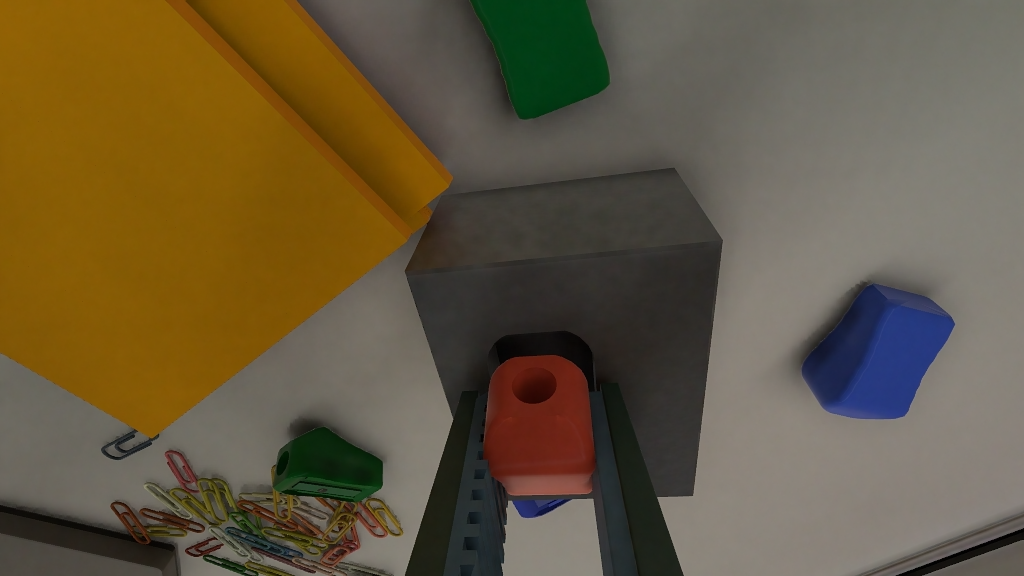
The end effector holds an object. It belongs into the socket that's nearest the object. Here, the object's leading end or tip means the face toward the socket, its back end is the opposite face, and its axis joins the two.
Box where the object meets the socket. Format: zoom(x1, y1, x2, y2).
zoom(410, 280, 670, 540)
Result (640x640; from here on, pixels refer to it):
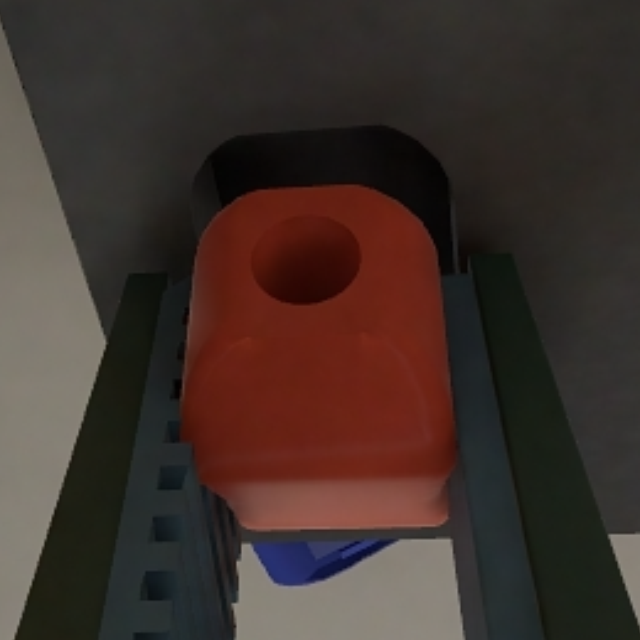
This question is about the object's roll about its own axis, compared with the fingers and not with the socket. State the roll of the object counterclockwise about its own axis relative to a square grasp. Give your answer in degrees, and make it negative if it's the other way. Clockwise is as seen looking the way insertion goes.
0.9
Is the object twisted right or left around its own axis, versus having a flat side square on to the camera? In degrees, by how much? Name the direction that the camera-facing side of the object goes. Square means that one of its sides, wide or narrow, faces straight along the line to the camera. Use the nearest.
Left, 4.8 degrees
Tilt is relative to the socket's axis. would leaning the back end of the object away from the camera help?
no
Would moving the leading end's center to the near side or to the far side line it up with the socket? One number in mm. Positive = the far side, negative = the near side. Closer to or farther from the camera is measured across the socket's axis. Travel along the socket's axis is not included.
0
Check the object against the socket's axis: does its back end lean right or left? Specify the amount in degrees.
Right, 1.0 degrees
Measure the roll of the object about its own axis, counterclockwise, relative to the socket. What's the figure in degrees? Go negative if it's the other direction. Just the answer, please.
-1.4
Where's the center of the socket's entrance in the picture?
(334, 292)
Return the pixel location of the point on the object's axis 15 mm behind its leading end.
(327, 487)
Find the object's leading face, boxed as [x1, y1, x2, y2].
[197, 184, 442, 429]
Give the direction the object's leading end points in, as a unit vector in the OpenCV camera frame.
[0.04, -0.64, 0.76]
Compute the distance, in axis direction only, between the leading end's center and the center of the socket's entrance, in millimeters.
3 mm
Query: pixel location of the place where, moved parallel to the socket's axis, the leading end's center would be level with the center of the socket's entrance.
(326, 295)
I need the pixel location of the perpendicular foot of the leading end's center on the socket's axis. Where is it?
(333, 316)
